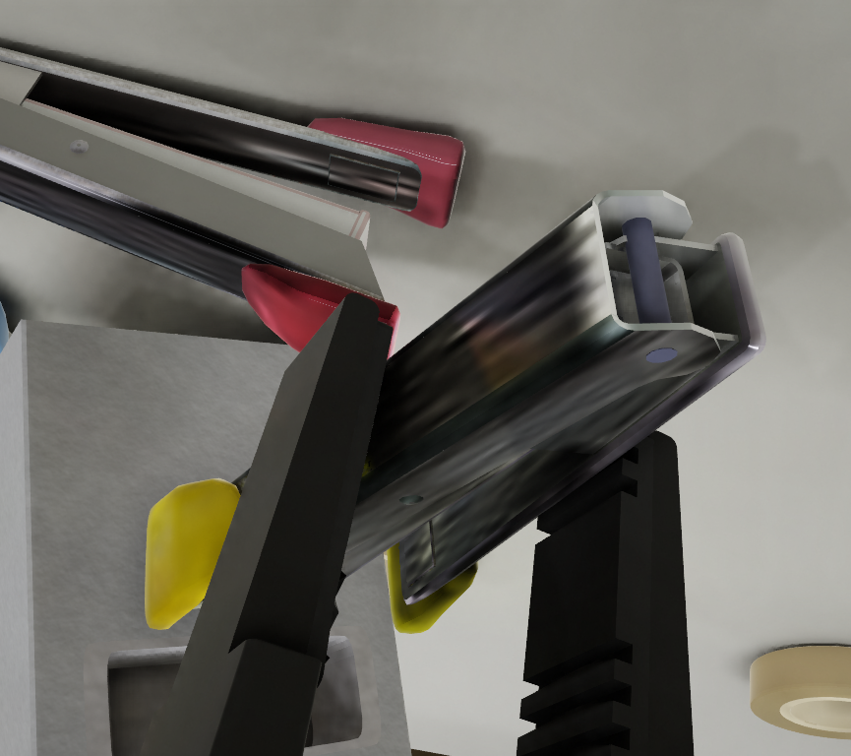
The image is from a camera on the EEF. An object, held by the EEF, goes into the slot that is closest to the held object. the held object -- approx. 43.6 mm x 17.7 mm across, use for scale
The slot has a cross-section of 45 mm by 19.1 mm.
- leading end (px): (290, 573)
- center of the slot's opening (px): (242, 699)
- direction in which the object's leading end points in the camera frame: [-0.47, 0.41, 0.78]
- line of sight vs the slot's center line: 24°
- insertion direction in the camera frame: [-0.54, 0.37, 0.76]
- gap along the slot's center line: 31.6 mm
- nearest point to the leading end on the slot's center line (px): (329, 668)
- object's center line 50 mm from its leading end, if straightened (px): (483, 470)
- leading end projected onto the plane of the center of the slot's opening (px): (209, 617)
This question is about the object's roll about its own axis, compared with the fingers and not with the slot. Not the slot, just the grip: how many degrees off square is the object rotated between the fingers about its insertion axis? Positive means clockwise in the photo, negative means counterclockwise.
-16°
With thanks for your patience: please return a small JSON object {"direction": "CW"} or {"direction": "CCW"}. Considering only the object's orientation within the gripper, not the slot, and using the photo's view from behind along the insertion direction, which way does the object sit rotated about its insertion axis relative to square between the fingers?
{"direction": "CCW"}
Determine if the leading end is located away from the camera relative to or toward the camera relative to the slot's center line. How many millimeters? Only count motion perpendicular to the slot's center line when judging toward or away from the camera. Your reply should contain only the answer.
toward, 0.1 mm
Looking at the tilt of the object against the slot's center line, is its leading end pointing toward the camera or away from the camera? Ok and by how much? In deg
away, 3°
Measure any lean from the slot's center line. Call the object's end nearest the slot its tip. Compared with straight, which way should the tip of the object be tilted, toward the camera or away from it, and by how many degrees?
Toward the camera, 3°
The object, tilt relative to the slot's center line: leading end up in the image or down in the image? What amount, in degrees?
down, 4°
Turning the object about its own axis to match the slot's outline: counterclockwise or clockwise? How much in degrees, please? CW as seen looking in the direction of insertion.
counterclockwise, 7°
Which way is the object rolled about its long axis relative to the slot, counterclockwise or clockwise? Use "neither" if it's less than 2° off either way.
clockwise
